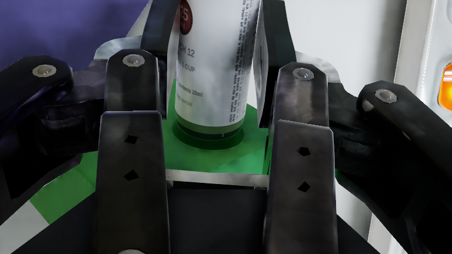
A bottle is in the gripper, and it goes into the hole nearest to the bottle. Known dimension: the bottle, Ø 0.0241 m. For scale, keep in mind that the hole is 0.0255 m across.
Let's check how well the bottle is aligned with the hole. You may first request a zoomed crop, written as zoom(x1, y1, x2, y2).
zoom(100, 0, 320, 220)
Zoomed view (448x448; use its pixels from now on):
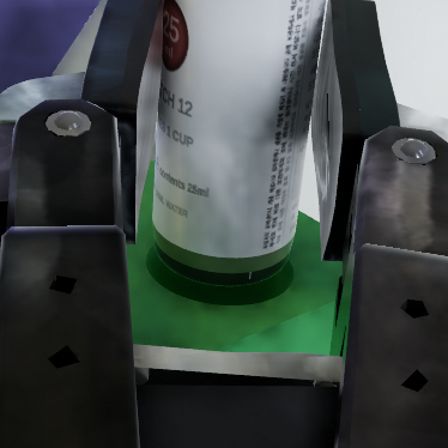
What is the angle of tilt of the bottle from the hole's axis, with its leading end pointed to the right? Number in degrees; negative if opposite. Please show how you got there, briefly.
Leading end at (221,255)
30 mm back along its center line: (236,92)
If it were straight, that would be at (240,90)
The difference has a component of 4.1 px to the left
At about 6.39 px/mm, that's 4.1 / 6.39 = 0.6 mm
Its back end leans asin(0.6 / 30) = 1° that way, so its leading end points to the right
Answer: 1
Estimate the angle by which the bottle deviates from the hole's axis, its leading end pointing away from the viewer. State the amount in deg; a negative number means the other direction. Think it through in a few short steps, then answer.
If it were straight, the bottle would be seen about 61° from end-on
It's seen about 59° from end-on
Its back end leans 61 - 59 = 2° toward the viewer, so its leading end points away from the viewer
Answer: 2
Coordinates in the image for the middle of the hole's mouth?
(220,265)
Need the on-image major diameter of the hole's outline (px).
149 px
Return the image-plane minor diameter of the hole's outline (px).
74 px
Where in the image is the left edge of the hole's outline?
(146,256)
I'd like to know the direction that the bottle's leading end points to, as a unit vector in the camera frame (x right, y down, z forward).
[-0.10, 0.85, 0.52]
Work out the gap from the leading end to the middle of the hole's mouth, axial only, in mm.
1.6 mm
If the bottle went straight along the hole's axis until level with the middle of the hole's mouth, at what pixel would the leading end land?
(220,263)
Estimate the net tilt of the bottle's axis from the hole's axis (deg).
2°
